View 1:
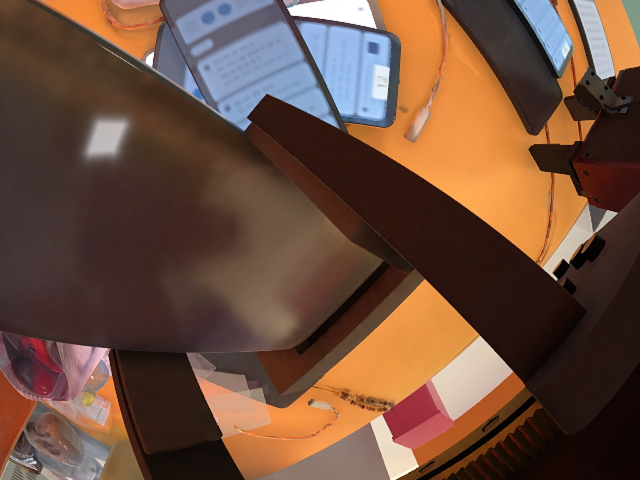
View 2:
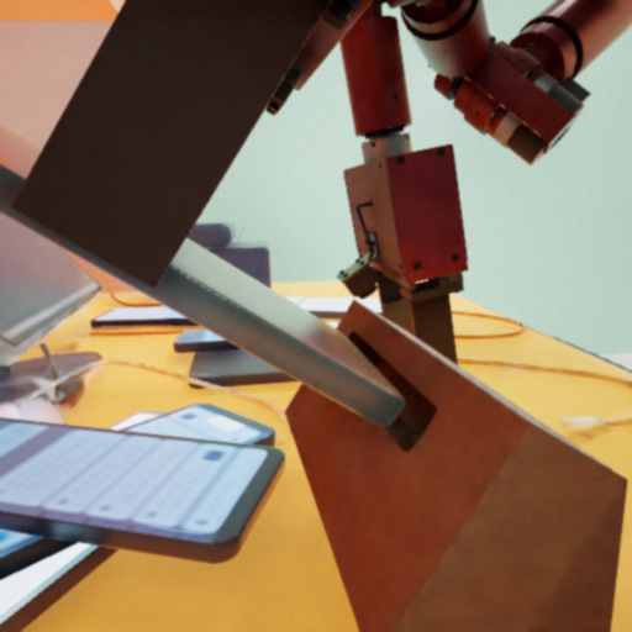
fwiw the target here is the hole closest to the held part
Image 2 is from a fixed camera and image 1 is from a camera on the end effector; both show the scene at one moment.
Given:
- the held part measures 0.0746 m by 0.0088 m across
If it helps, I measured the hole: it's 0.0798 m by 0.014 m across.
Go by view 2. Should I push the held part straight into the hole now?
Yes. It's lined up and straight, so push it straight in.
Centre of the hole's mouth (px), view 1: [341, 298]
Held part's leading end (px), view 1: [338, 298]
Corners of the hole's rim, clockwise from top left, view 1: [385, 232], [404, 250], [299, 356], [287, 336]
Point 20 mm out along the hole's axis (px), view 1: [320, 294]
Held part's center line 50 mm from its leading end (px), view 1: [272, 285]
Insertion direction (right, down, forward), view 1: [0.54, 0.27, 0.80]
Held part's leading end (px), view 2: [366, 375]
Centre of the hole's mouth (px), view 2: [373, 379]
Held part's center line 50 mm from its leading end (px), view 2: [228, 293]
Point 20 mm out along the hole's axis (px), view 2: [321, 349]
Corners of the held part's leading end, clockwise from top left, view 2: [348, 336], [412, 404], [393, 431], [336, 355]
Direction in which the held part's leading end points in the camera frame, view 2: [0.82, 0.50, 0.27]
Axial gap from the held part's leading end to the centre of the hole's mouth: 2.8 mm
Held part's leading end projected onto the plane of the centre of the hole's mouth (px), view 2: [373, 379]
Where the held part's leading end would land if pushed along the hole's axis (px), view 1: [341, 298]
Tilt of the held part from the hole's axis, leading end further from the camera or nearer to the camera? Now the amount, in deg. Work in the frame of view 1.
Further, 1°
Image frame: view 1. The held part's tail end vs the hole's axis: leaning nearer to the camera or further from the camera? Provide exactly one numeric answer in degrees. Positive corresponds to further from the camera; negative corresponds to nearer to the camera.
-1
